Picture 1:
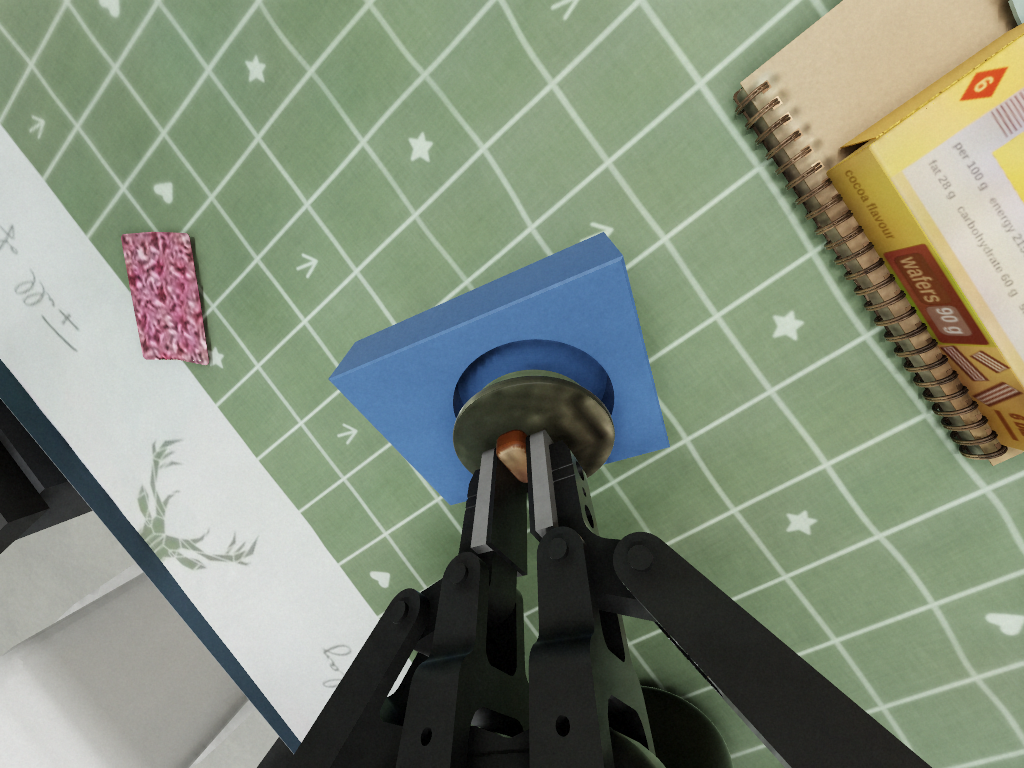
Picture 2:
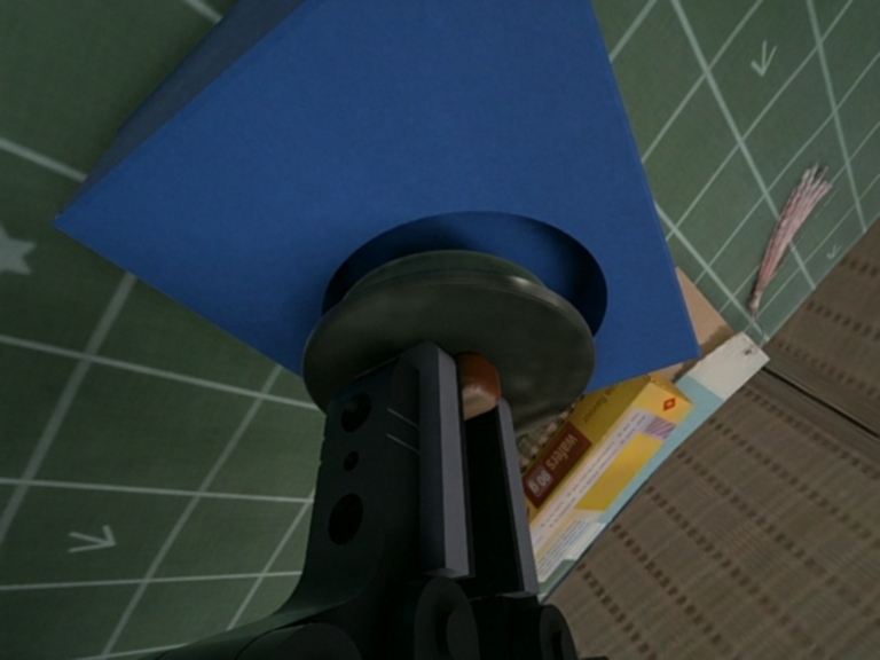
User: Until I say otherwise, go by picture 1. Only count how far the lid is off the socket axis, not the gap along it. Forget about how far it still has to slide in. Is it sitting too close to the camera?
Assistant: No
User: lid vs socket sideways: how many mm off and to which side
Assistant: 0.7 mm, left
